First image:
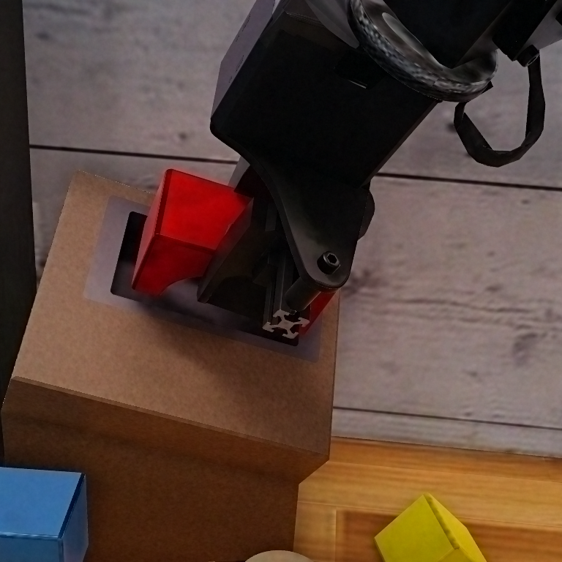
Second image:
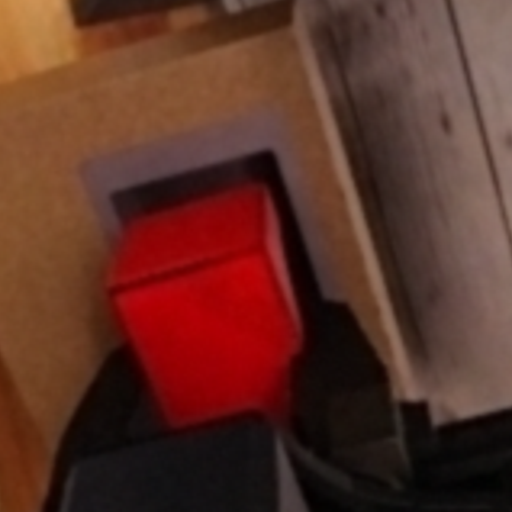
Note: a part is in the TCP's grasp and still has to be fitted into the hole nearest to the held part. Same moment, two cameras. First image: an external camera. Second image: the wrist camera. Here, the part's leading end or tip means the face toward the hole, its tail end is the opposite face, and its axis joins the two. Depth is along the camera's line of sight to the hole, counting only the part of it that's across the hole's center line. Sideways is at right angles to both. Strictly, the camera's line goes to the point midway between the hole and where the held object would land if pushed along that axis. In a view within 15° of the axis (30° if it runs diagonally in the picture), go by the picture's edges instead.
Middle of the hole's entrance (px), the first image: (213, 278)
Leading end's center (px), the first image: (224, 278)
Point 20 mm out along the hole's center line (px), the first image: (232, 247)
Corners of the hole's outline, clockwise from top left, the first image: (130, 210), (305, 265), (297, 347), (109, 293)
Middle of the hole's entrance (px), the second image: (241, 311)
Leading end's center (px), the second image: (243, 331)
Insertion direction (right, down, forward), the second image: [0.06, -0.44, 0.90]
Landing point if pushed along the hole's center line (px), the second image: (243, 324)
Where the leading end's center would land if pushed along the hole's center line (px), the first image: (222, 282)
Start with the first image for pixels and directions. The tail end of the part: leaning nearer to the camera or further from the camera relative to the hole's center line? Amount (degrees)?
3.0 degrees further
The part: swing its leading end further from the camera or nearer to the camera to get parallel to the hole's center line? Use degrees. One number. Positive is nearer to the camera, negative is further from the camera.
-3.0
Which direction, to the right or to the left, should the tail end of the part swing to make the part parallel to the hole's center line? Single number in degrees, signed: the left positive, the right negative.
-2.4
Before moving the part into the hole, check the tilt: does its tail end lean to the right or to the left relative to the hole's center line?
Left
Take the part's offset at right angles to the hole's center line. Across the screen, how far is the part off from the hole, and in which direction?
3 mm to the right
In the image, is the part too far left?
No
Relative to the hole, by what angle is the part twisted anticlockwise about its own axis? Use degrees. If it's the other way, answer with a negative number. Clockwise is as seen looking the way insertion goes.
0.5
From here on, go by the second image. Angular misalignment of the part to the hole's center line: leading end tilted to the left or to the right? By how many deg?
2.7 degrees left
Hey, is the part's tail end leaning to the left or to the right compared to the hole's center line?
Right
